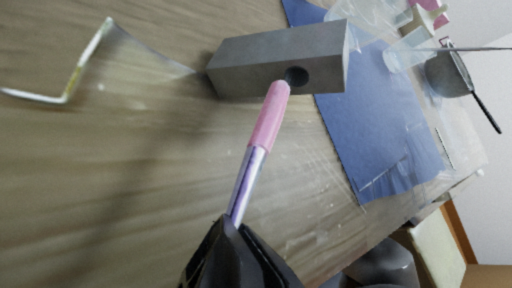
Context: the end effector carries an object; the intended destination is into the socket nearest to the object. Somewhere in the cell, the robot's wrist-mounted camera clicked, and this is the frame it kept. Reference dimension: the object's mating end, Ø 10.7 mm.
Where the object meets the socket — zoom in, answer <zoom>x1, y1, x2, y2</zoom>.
<zoom>220, 10, 340, 130</zoom>
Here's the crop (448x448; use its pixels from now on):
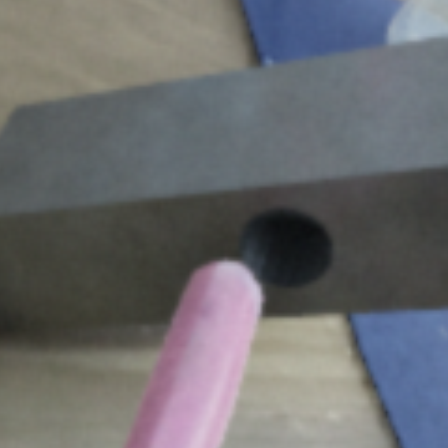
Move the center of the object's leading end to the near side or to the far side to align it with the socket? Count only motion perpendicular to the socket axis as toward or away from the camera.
Far side
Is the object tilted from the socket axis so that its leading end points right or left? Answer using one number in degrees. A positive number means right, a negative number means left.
1
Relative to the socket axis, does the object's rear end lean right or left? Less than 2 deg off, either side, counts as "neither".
neither
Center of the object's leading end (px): (231, 276)
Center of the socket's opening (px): (285, 249)
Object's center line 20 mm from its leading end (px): (193, 379)
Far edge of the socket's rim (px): (273, 285)
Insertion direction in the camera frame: [0.27, -0.77, 0.57]
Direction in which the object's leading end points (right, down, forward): [0.29, -0.78, 0.55]
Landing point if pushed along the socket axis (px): (250, 219)
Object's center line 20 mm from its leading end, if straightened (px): (197, 377)
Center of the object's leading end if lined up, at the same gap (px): (268, 307)
